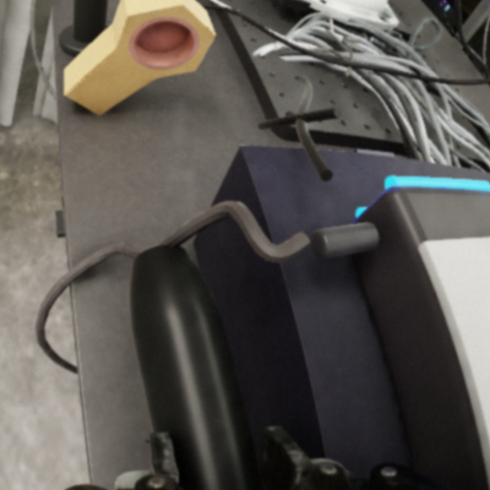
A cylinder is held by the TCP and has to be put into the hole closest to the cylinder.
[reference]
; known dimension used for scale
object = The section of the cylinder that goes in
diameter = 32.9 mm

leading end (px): (158, 256)
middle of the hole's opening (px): (164, 44)
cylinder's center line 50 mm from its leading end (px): (185, 362)
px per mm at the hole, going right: 1.6
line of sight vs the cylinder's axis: 65 degrees
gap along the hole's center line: 148 mm
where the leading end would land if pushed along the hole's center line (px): (130, 50)
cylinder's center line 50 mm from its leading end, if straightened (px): (170, 365)
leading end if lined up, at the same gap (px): (205, 249)
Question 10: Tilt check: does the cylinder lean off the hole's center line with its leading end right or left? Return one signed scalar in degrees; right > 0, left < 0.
-7
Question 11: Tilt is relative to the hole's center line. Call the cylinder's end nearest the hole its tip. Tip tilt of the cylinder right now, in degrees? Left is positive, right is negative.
+7°
